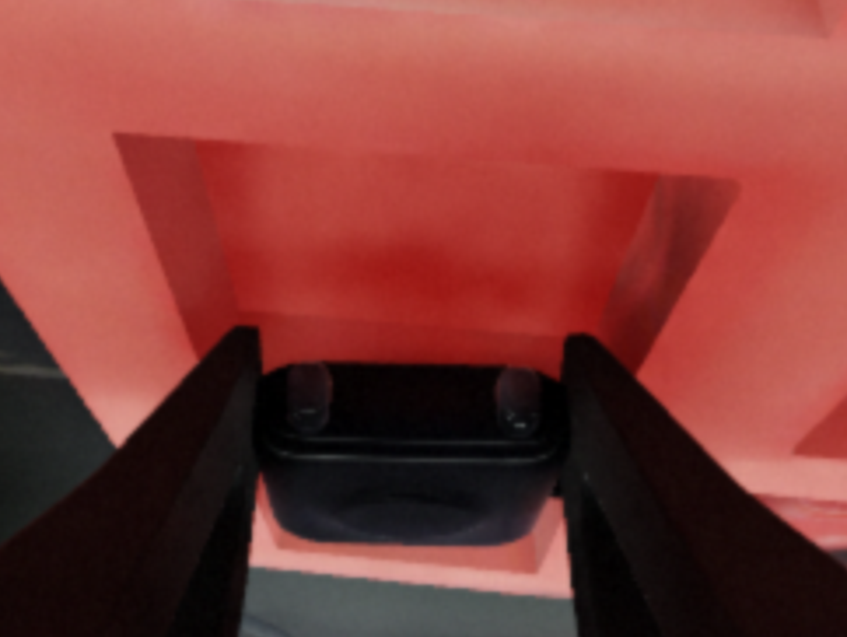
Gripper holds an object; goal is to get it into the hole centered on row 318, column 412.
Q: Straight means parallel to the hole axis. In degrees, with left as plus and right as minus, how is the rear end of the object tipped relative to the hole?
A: -4°

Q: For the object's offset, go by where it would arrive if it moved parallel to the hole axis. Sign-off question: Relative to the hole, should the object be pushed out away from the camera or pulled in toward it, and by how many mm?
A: In toward the camera, 28 mm
